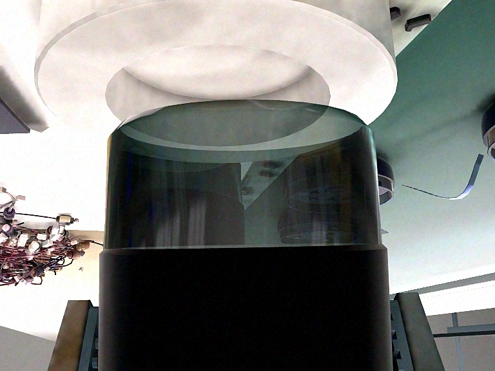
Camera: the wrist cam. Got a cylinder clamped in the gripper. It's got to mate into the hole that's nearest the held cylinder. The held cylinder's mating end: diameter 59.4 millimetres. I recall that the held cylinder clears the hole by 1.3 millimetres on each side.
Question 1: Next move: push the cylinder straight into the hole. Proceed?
No. Swing the cylinder's tail end 11.5° toward the camera, pivoting on its leading end. Move the cylinder 5.6 mm left and 24.4 mm away from the camera. Then push it straight in.

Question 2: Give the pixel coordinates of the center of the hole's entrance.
(219, 105)

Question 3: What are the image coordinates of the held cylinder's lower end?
(241, 130)

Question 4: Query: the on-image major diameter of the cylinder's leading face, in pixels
255

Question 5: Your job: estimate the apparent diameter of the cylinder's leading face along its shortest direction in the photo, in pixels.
54

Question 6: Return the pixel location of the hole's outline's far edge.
(221, 146)

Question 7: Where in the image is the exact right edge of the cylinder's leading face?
(364, 129)

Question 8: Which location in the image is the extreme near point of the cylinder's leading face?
(245, 97)

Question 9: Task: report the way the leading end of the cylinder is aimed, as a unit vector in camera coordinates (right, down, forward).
[-0.02, -0.99, 0.10]

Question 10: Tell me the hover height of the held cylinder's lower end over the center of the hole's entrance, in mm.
18.3

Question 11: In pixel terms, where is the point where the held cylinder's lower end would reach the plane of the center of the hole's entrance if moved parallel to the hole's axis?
(240, 59)

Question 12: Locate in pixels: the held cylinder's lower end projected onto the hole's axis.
(219, 166)

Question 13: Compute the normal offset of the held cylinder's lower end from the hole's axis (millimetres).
25.0
